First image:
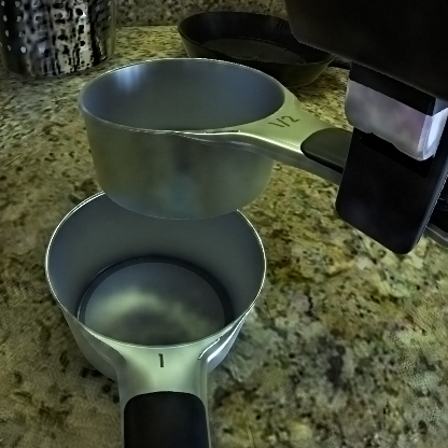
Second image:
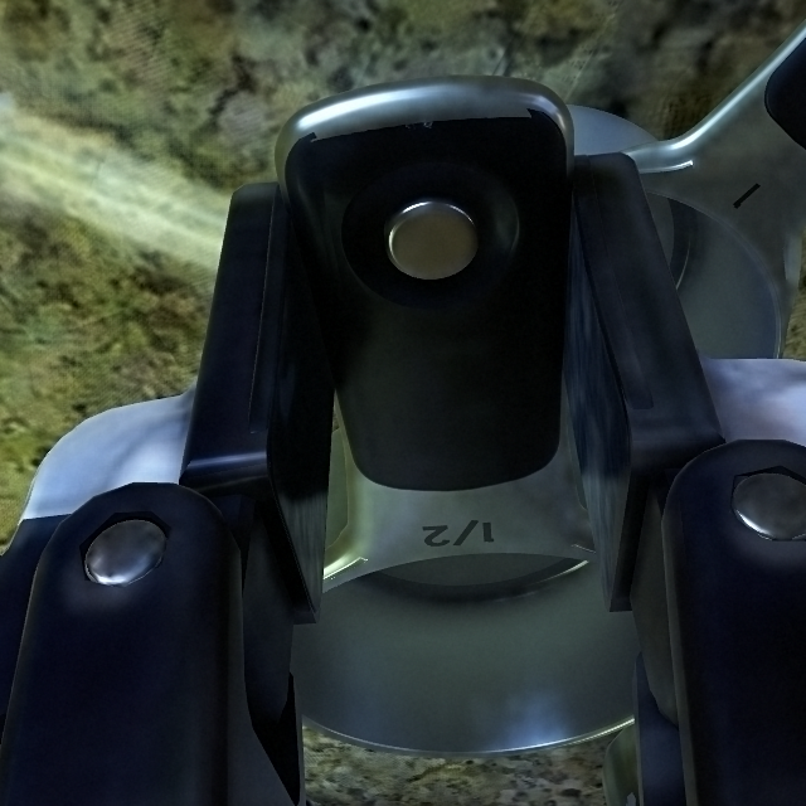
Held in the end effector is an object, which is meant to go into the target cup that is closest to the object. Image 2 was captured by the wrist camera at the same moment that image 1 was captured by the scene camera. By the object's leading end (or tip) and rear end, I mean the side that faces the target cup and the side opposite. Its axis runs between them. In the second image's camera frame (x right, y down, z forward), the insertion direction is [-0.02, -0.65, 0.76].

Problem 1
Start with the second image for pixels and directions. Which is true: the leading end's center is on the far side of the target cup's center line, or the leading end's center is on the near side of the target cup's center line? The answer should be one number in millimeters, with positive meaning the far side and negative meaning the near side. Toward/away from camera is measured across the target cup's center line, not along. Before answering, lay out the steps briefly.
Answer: The second image: leading end at [466, 503], target cup at [563, 377]
The first image: leading end at [183, 169], target cup at [156, 250]
Let g be the gap along the axis, d the offset away from the second image's camera, and s the offset to the right in the second image
s ≈ -22.6 mm
In the second image it looks 18.9 mm out along the axis: 0.65 g + 0.76 d + 0.07 s = 18.9
In the first image it looks 9.7 mm across the axis (right is positive): -0.74 d - 0.67 s = 9.7
Solving: g = 22.9 mm, d = 7.4 mm
So: 7.4

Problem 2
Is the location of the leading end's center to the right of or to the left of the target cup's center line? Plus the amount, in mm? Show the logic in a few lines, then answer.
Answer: Leading end at [466, 503], target cup at [563, 377]
Gap along the axis ≈ 22.9 mm
Pushed straight in, it lands at [458, 423]
Its miss has a component of 111.0 px left
Scale that way ≈ 4.92 px/mm
Offset = 111.0 / 4.92 = 22.6 mm
So: 22.6 mm left

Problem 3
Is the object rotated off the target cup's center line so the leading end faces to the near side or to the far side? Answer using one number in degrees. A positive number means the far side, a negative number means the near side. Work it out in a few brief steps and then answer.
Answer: If it were straight, the object would be seen about 47° from end-on
It's seen about 54° from end-on
Its rear end leans 54 - 47 = 7° to the far side, so its leading end points to the near side
So: -7

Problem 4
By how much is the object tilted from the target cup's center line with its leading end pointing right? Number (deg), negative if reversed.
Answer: 1

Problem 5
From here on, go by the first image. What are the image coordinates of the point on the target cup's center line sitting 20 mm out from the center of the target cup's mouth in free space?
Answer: [157, 212]

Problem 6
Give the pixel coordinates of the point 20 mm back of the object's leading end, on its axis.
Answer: [183, 123]

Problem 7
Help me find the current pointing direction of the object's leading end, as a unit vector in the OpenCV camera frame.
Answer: [0.02, 0.68, 0.73]

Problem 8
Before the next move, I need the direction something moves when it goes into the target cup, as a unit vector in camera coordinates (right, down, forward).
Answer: [-0.05, 0.61, 0.79]

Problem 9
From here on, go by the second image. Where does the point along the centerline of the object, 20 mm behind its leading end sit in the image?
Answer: [473, 596]

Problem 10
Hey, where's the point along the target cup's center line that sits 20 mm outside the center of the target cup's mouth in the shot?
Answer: [580, 446]

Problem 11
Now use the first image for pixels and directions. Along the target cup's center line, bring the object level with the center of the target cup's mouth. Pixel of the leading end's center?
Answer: [180, 213]

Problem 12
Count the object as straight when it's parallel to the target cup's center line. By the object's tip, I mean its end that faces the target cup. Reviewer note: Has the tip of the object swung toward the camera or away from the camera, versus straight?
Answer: The tip has swung 5° toward the camera.

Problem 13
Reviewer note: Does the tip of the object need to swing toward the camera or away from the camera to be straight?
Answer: The tip needs to swing 5° away from the camera.

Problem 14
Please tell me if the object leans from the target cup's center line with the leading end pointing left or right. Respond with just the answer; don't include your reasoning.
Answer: right
